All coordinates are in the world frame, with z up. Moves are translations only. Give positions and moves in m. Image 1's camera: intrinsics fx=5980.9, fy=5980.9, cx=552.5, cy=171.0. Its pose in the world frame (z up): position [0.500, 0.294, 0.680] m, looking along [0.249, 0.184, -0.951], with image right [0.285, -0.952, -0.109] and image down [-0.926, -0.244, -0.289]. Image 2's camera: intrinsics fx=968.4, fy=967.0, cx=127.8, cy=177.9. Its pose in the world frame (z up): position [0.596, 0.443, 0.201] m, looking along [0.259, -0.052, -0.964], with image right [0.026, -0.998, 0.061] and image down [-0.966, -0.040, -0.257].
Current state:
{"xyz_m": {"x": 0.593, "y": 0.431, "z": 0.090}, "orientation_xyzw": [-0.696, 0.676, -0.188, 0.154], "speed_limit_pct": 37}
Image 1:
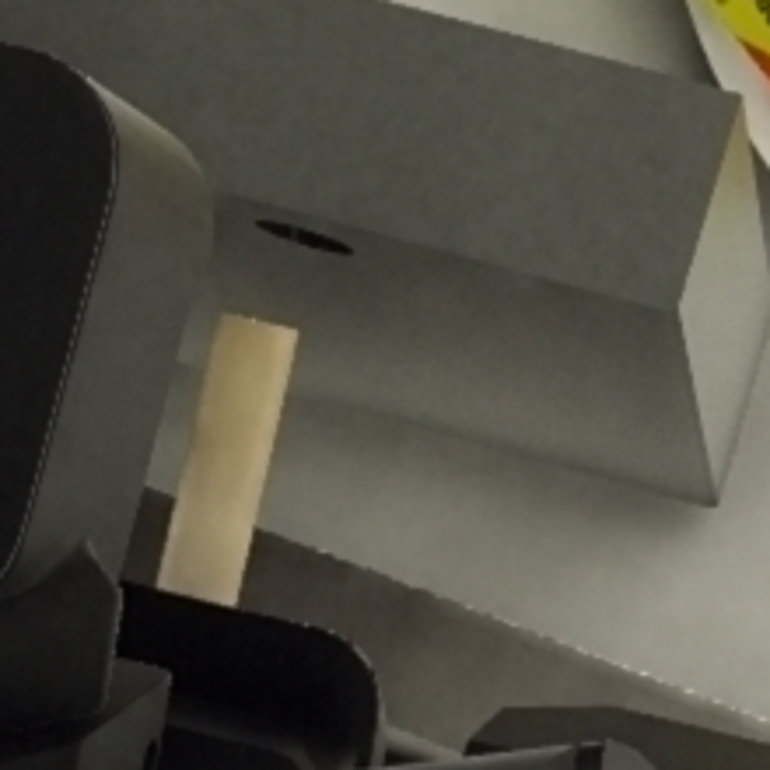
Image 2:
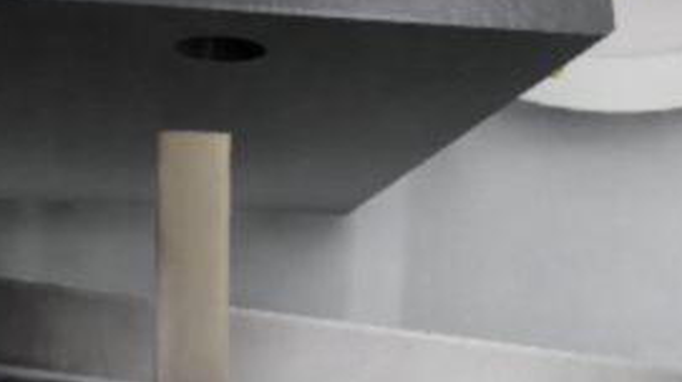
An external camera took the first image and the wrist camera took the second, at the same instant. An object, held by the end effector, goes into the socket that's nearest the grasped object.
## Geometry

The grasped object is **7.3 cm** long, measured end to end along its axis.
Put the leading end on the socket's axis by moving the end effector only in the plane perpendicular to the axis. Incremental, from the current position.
{"x": 0.000, "y": -0.003, "z": 0.003}
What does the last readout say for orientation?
[-0.696, 0.676, -0.188, 0.154]
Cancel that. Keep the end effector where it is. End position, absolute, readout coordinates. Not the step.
{"x": 0.593, "y": 0.431, "z": 0.090}
